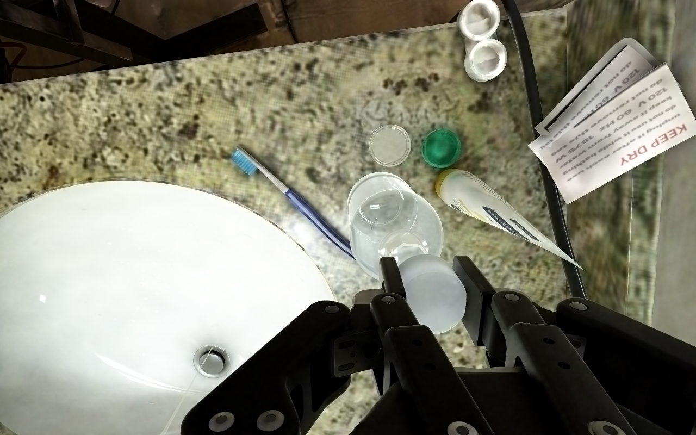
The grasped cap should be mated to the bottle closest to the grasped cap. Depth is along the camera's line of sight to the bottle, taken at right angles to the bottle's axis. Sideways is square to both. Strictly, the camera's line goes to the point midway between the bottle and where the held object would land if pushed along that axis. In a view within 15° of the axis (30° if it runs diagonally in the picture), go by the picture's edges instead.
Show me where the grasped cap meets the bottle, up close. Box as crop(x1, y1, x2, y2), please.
crop(360, 230, 480, 350)
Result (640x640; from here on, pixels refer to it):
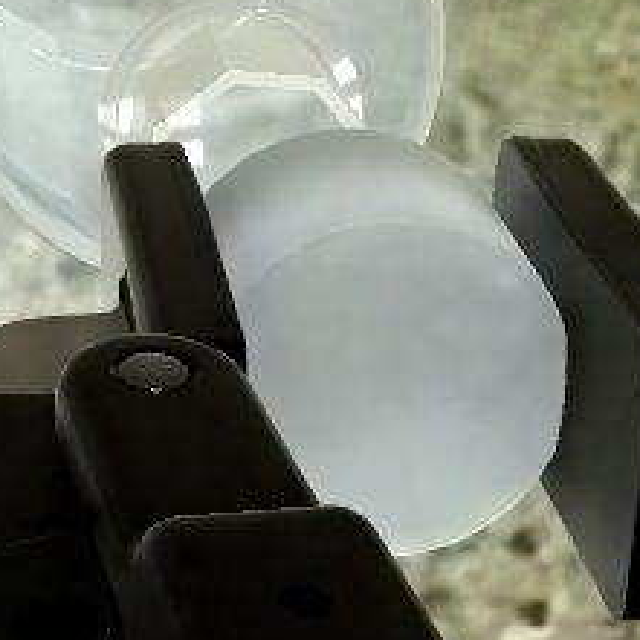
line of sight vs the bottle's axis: 23°
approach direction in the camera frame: [0.00, -0.24, 0.97]
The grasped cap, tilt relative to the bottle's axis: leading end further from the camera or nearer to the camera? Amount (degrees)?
nearer, 1°
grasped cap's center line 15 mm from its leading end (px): (378, 375)
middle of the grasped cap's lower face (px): (338, 290)
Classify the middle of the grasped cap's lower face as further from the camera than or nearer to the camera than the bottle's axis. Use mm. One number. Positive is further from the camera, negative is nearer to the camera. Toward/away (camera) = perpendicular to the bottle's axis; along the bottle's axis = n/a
-0.2
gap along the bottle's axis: 28.1 mm
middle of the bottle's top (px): (261, 182)
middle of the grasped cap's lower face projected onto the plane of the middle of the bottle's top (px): (279, 171)
